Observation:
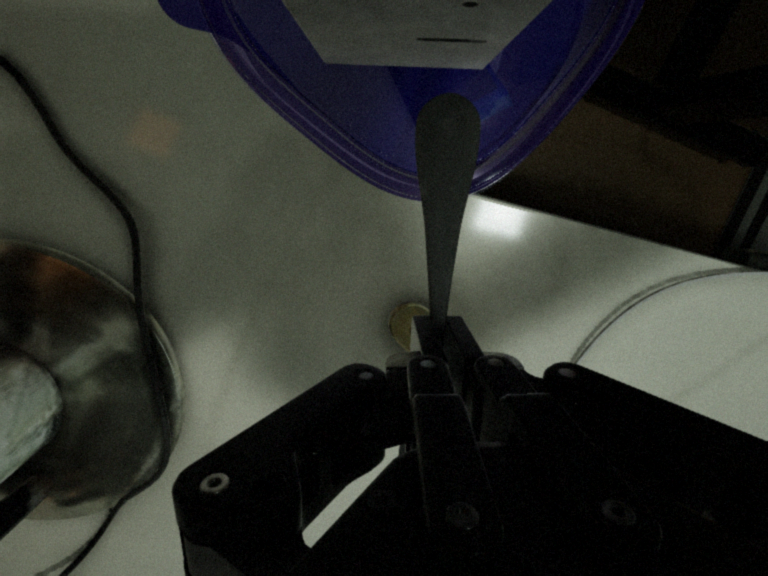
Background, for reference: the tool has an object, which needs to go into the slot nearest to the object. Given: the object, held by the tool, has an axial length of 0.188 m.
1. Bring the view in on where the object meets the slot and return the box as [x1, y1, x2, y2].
[310, 0, 730, 420]
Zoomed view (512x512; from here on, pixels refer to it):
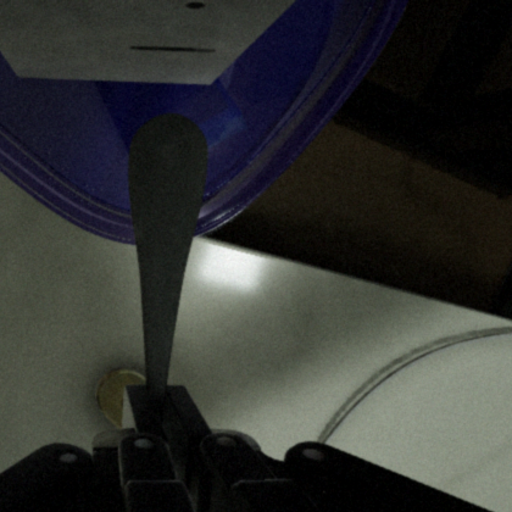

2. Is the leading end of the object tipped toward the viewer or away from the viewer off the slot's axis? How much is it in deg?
Away, 2.3°

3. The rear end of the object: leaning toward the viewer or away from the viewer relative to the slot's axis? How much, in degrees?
Toward, 2.3°

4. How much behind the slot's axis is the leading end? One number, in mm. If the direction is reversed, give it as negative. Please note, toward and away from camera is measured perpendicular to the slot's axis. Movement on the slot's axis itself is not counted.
-5.4

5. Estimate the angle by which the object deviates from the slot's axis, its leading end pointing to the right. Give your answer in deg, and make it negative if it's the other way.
-1.3
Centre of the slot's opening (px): (172, 49)
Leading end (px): (170, 113)
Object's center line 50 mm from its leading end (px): (160, 294)
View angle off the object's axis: 79.8°
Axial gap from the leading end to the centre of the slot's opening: 16.9 mm
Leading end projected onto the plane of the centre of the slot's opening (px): (176, 43)
